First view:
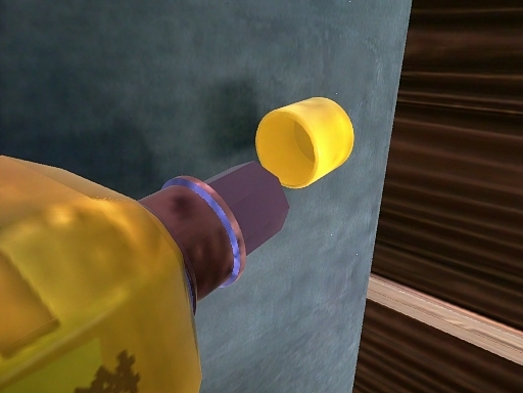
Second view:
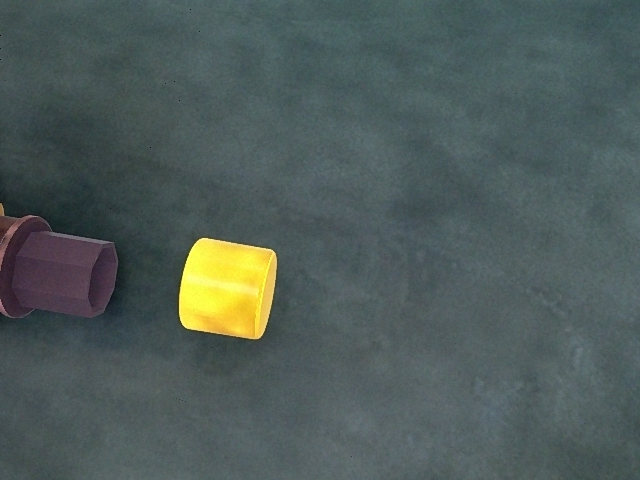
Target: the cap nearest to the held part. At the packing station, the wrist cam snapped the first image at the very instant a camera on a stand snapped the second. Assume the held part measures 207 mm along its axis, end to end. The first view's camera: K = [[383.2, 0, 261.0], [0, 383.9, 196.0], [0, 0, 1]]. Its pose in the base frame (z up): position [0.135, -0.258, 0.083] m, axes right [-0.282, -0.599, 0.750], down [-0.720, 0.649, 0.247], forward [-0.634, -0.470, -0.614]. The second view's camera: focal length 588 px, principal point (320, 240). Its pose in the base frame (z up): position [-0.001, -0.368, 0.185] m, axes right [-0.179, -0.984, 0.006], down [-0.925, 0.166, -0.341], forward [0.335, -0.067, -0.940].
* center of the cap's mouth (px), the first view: (284, 151)
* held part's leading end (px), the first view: (257, 197)
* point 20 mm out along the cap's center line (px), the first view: (246, 169)
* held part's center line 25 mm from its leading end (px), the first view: (196, 233)
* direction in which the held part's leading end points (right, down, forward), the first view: [0.64, -0.38, 0.67]
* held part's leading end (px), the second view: (103, 279)
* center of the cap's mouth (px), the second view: (192, 282)
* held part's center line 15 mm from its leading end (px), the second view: (56, 271)
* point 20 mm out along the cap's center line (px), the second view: (132, 272)
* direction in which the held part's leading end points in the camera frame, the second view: [0.99, 0.16, -0.02]
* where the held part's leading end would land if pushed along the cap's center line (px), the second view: (182, 292)
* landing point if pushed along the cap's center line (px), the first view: (304, 171)

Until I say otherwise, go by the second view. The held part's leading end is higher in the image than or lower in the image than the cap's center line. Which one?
lower

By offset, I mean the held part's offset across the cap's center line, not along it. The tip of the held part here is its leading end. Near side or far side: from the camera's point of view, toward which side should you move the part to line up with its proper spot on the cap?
Far side

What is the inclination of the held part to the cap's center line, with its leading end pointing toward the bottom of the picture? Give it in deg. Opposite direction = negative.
0

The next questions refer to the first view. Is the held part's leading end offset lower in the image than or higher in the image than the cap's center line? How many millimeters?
lower, 10 mm
